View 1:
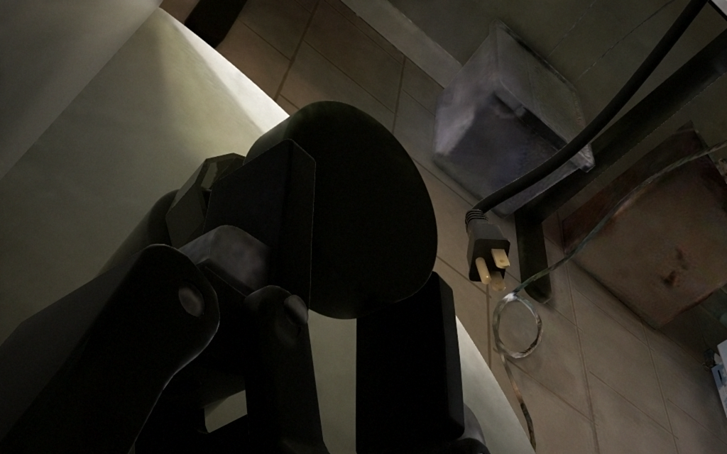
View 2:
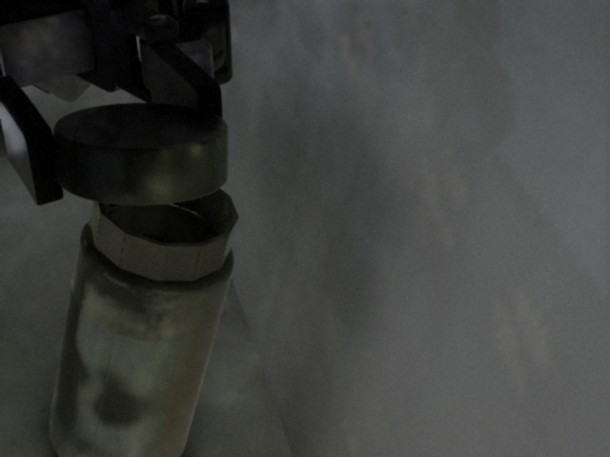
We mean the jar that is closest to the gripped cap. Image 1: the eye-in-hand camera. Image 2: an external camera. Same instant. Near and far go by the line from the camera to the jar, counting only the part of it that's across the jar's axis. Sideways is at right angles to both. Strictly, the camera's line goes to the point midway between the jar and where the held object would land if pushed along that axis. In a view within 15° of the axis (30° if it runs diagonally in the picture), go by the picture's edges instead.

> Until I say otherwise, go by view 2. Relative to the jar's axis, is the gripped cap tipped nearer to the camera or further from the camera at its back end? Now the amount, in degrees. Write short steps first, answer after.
Bottom at [143, 176]
10 mm back along its center line: [142, 140]
If it were straight, that would be at [149, 144]
The difference has a component of 4.1 px further from the camera
At about 1.95 px/mm, that's 4.1 / 1.95 = 2.1 mm
Its back end leans asin(2.1 / 10) = 12° that way, so its bottom points nearer to the camera
Final answer: 12 degrees further

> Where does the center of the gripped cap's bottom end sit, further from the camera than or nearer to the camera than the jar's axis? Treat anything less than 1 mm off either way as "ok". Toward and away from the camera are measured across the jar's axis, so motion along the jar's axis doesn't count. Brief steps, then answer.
View 2: bottom at [143, 176], jar at [168, 203]
View 1: bottom at [320, 222], jar at [271, 220]
Let g be the gap along the axis, d the offset away from view 2's camera, and s the offset to the right in view 2
s ≈ -7.7 mm
In view 2 it looks 5.6 mm out along the axis: 0.84 g + 0.55 d + 0.01 s = 5.6
In view 1 it looks 7.1 mm out along the axis: 0.84 g - 0.54 d + 0.01 s = 7.1
Solving: g = 7.7 mm, d = -1.4 mm
Final answer: Nearer

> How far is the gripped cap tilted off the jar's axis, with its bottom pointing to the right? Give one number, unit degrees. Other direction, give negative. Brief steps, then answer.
Bottom at [143, 176]
10 mm back along its center line: [142, 140]
If it were straight, that would be at [149, 144]
The difference has a component of 7.8 px to the left
At about 3.94 px/mm, that's 7.8 / 3.94 = 2.0 mm
Its back end leans asin(2.0 / 10) = 12° that way, so its bottom points to the right
Final answer: +12
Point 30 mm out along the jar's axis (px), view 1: [359, 129]
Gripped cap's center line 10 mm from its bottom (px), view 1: [352, 204]
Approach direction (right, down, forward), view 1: [-0.64, 0.60, 0.48]
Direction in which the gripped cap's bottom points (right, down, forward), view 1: [-0.69, 0.36, 0.63]
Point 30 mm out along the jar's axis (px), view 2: [188, 106]
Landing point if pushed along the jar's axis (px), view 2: [138, 201]
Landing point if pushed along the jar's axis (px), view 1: [299, 243]
